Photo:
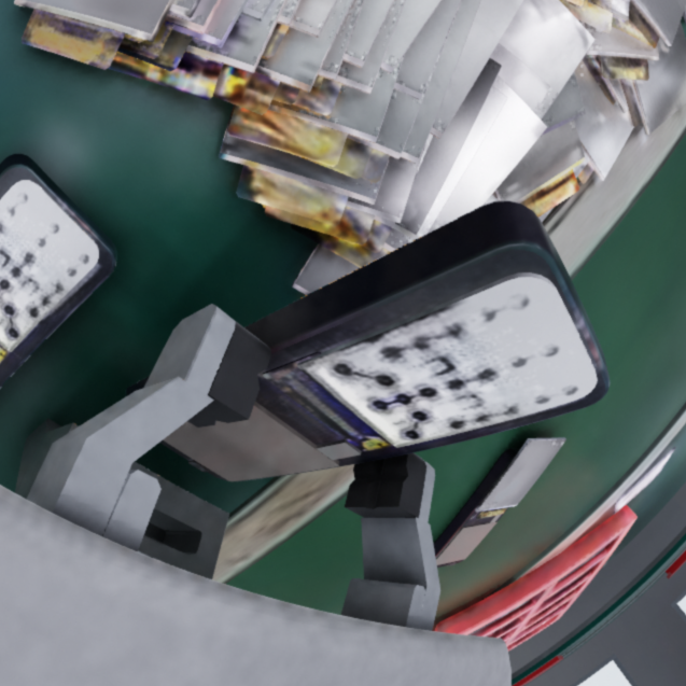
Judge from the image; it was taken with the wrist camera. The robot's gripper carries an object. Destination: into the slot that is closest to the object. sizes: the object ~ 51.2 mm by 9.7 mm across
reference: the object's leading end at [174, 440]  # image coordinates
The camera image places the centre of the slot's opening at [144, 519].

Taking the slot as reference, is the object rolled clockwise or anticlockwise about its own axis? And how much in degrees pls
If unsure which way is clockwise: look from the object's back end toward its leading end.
2° clockwise
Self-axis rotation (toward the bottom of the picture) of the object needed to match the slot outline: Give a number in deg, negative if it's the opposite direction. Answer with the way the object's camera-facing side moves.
+2
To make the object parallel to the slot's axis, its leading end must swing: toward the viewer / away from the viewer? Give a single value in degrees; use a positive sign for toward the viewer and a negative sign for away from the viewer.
+5
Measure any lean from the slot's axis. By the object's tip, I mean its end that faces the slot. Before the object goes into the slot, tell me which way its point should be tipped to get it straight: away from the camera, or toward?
Toward
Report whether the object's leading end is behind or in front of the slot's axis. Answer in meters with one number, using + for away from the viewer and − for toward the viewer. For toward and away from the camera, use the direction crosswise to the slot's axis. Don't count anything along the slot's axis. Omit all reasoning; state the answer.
+0.0072
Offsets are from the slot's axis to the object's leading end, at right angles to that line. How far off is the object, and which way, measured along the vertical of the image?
26.7 mm toward the top
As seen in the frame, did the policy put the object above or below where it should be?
Above
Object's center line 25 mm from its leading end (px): [215, 430]
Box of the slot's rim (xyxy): [87, 474, 200, 554]
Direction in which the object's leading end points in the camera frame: [-0.69, 0.35, 0.63]
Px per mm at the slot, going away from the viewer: 2.4
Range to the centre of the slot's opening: 17.0 cm
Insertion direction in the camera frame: [-0.75, 0.34, 0.57]
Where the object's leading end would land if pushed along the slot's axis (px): [150, 445]
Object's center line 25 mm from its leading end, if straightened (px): [221, 429]
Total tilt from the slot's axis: 5°
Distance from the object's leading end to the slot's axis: 0.0276 m
